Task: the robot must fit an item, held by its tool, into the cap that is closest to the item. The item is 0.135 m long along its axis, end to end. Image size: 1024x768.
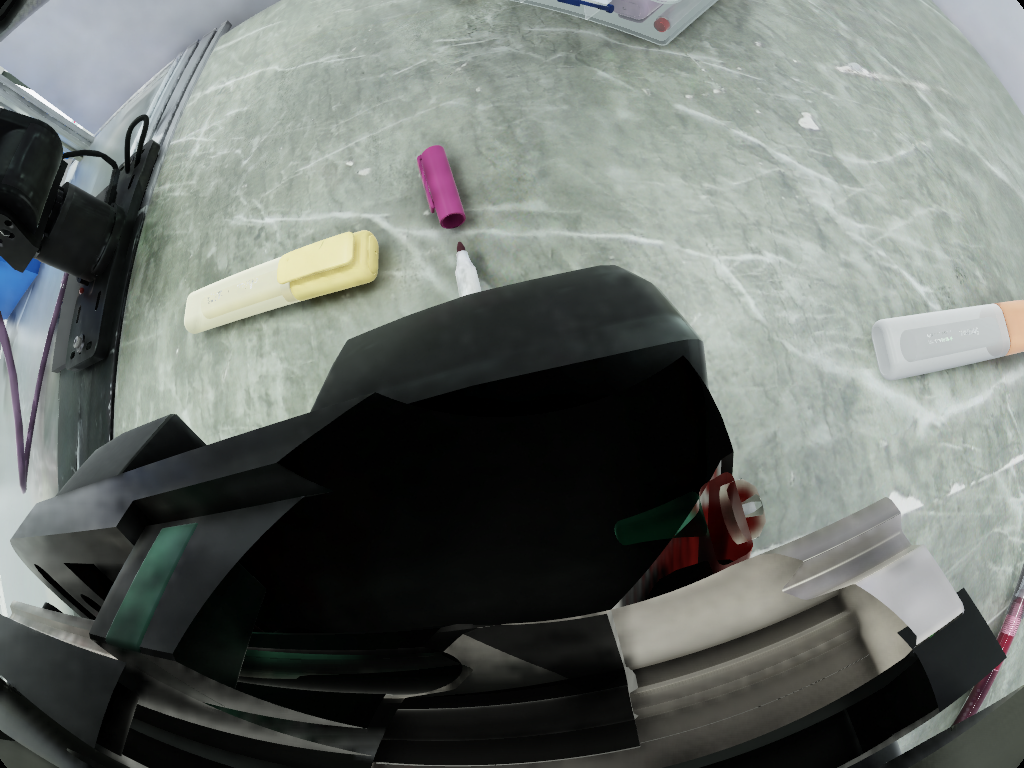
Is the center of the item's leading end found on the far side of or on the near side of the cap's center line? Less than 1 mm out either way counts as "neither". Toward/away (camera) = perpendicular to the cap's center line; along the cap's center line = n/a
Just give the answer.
near side
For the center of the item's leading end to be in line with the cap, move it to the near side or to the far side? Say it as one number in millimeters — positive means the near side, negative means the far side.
-3
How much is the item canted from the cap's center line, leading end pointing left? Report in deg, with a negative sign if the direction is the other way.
-4.4
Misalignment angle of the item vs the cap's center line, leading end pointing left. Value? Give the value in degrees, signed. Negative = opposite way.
-4.4
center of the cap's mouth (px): [453, 220]
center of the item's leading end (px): [459, 242]
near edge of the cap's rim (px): [451, 214]
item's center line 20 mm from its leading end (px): [468, 285]
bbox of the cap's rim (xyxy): [442, 213, 464, 227]
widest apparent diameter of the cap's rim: 23 px
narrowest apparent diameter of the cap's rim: 13 px
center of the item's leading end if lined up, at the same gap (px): [461, 246]
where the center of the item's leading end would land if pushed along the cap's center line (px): [451, 216]
